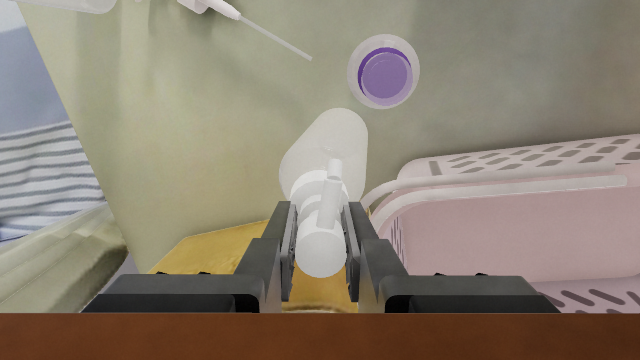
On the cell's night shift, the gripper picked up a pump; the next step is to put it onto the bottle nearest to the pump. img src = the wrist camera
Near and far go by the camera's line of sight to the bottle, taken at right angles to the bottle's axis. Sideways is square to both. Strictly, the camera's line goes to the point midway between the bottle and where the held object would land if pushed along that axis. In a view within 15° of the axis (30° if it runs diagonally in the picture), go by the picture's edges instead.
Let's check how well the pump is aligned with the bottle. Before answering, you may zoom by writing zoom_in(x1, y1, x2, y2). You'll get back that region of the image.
zoom_in(240, 140, 410, 310)
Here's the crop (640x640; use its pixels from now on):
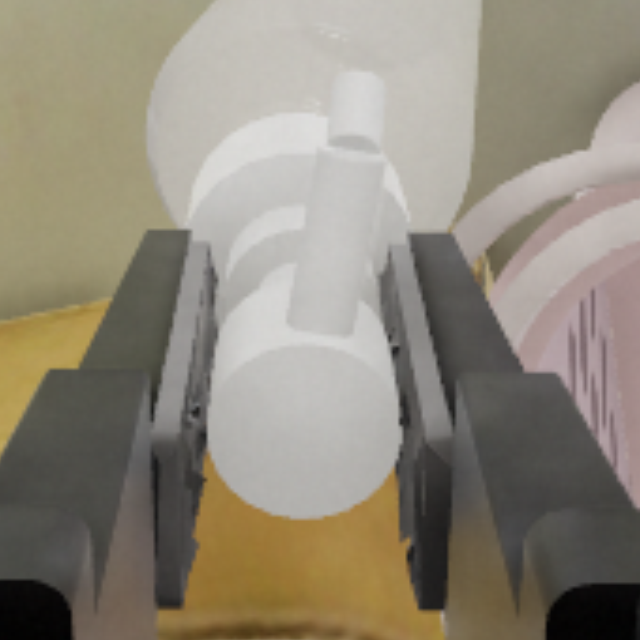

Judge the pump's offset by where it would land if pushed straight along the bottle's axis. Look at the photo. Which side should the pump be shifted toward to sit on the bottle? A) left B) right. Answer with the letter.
A

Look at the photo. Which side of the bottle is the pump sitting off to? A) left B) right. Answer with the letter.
B

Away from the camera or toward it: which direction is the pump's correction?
Away from the camera.

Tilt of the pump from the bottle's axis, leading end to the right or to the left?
left

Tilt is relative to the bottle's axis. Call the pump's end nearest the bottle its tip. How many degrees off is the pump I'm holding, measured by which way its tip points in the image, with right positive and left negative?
-7°

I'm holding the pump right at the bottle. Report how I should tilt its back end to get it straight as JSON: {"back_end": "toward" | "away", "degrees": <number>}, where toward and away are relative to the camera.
{"back_end": "away", "degrees": 7}

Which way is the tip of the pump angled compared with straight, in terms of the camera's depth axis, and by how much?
Away from the camera, 7°

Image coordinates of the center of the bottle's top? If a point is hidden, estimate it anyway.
(292, 179)

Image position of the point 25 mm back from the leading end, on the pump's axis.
(302, 295)

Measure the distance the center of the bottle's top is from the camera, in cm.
17.2 cm

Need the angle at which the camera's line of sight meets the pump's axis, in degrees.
18°

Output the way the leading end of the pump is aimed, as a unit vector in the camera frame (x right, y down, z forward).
[-0.02, -0.26, 0.96]

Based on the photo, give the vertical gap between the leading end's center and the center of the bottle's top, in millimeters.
18.2 mm

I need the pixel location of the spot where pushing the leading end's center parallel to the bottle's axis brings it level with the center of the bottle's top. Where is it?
(317, 162)

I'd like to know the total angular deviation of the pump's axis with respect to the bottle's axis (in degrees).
10°
